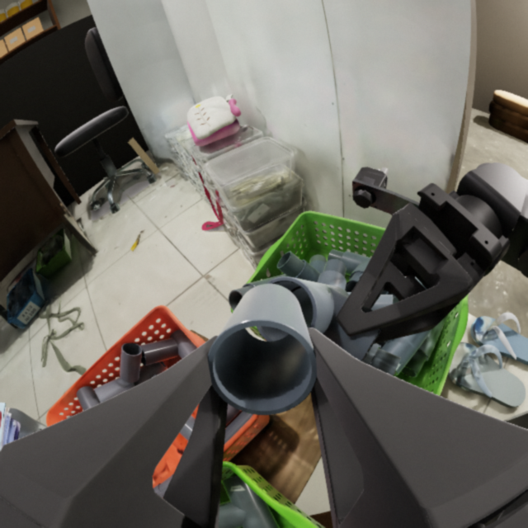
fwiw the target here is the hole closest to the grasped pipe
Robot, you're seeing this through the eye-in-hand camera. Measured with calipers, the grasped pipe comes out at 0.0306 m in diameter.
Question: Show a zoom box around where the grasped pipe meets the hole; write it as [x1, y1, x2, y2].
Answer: [150, 200, 400, 450]
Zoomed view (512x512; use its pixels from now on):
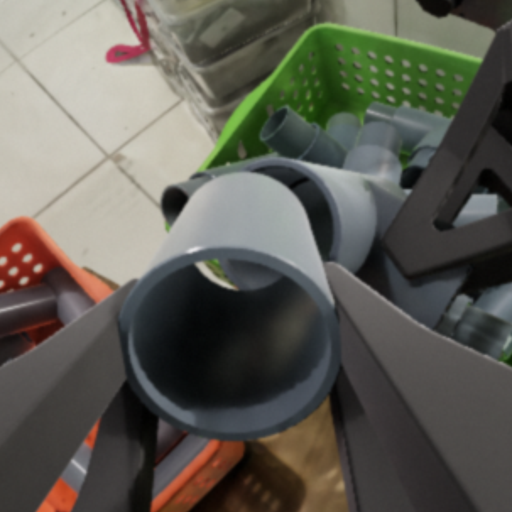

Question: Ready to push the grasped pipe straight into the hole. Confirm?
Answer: Not yet. Tilt the grasped pipe's rear end 16° toward the top of the picture and 26° to the far side, pivoting on its leading end. Shift the grasped pipe 0.8 mm toward the top of the picture. Then push it straight in.

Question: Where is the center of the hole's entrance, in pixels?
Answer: (272,230)

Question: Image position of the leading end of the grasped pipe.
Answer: (244,236)

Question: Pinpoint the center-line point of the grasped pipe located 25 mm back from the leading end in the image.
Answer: (239,273)

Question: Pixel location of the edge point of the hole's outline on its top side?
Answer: (267,167)

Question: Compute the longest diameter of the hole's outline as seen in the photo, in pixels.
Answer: 126 px

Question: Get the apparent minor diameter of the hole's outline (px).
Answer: 114 px

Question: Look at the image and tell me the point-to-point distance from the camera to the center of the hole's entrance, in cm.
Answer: 13.8 cm

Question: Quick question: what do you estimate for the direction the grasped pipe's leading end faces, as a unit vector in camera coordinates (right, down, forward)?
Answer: [0.06, -0.09, 0.99]

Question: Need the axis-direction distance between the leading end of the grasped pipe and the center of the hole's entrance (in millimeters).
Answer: 14.9 mm

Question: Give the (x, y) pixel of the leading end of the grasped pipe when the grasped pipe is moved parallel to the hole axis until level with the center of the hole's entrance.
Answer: (272,234)
